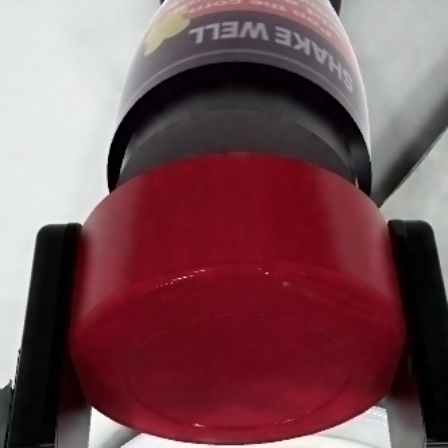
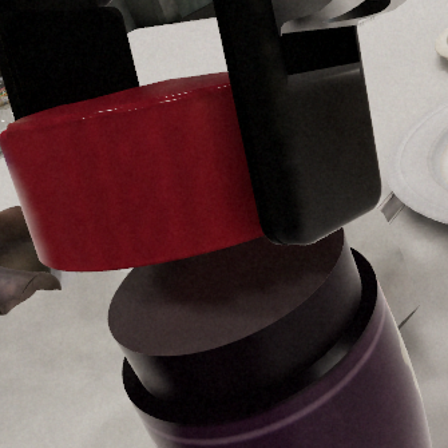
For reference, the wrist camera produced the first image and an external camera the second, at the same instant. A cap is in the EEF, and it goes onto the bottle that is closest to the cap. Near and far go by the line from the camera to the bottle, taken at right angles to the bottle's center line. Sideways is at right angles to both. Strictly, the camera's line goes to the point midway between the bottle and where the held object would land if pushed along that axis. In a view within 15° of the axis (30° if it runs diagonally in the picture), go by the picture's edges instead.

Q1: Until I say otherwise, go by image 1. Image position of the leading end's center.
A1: (234, 262)

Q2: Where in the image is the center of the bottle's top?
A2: (236, 221)

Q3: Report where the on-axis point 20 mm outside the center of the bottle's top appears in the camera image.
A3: (231, 297)

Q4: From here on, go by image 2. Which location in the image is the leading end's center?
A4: (203, 212)

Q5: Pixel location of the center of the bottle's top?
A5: (227, 266)

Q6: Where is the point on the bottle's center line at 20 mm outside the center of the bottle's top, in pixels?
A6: (179, 165)

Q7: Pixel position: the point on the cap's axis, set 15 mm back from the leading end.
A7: (179, 122)

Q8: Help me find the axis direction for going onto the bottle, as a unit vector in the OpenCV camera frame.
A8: [0.26, 0.84, 0.48]

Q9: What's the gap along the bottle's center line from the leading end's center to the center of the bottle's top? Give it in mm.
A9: 11.0 mm

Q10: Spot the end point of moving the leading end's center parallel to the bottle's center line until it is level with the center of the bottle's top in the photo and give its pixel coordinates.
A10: (227, 265)

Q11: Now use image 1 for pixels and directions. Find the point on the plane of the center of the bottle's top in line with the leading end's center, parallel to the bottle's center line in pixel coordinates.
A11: (236, 222)

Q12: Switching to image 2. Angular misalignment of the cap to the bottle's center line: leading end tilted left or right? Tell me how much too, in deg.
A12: Left, 10°

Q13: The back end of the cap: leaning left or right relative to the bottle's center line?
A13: Right

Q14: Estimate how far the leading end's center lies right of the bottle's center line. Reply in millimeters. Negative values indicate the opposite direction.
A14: 0.2

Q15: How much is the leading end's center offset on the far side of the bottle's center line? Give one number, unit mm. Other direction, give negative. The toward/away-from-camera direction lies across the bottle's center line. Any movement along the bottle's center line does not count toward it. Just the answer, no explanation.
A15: 0.2

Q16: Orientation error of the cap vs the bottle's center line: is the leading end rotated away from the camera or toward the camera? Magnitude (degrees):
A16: Toward, 12°

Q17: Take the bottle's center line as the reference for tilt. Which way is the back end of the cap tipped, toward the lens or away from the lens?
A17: Away from the lens
